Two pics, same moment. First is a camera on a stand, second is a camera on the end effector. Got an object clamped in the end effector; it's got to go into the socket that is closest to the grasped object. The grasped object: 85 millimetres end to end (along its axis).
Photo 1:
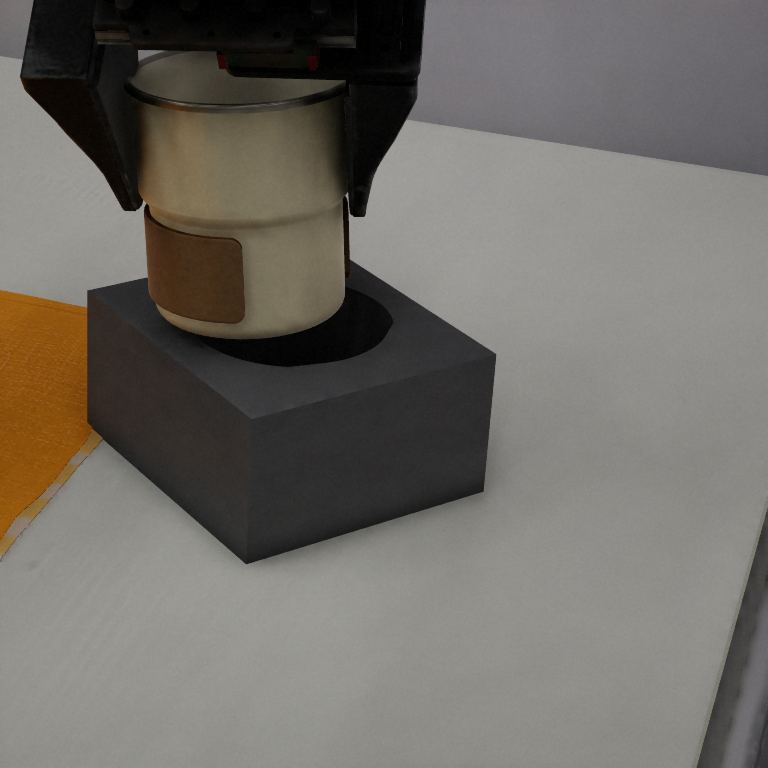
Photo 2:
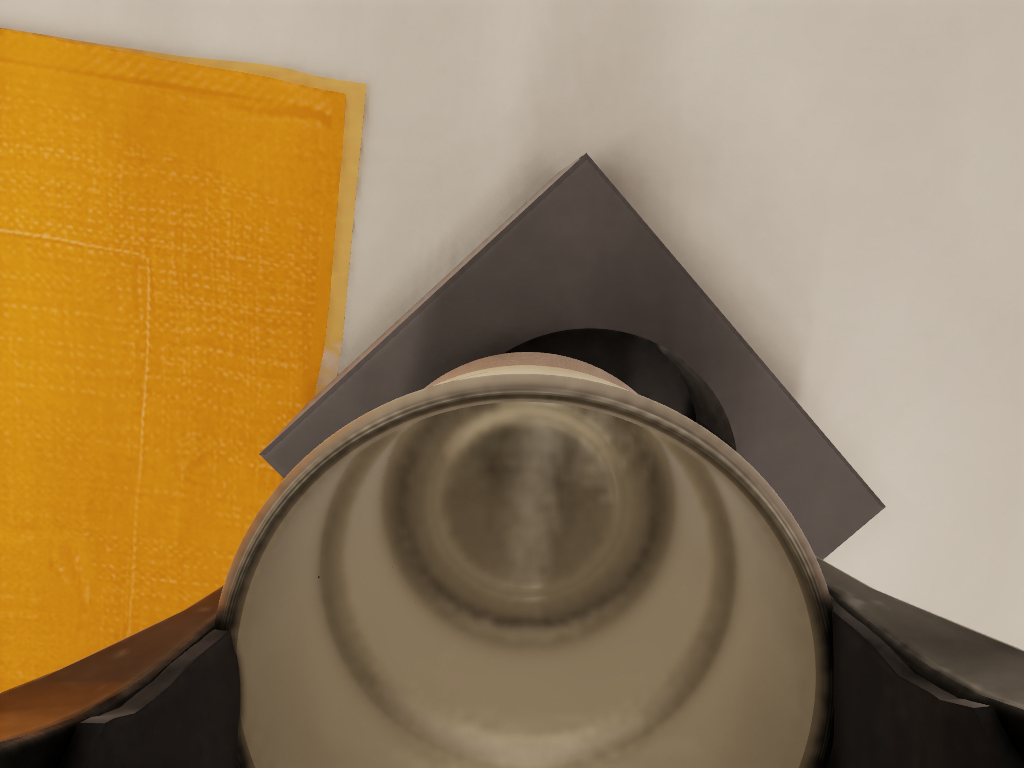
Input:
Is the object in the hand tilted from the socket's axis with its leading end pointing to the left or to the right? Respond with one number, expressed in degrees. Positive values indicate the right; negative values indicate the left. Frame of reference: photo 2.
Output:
+4
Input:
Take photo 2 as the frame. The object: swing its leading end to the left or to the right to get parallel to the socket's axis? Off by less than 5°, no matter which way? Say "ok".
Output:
ok
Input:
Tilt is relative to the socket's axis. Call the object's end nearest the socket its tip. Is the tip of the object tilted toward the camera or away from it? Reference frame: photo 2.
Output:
away
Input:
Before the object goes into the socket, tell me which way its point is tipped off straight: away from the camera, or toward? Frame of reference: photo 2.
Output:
Away
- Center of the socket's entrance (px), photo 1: [291, 320]
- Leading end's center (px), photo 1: [250, 307]
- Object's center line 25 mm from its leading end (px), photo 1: [247, 239]
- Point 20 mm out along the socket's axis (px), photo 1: [293, 268]
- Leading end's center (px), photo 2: [527, 501]
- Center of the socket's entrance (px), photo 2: [586, 482]
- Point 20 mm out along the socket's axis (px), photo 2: [600, 510]
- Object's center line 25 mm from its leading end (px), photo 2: [526, 537]
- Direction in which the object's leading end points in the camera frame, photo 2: [0.02, -0.14, 0.99]
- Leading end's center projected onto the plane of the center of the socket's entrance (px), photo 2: [525, 494]
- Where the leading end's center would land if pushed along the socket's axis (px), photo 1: [250, 319]
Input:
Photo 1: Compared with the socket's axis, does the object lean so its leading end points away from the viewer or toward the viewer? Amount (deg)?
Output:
3° toward
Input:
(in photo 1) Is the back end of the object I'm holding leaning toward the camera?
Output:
No.
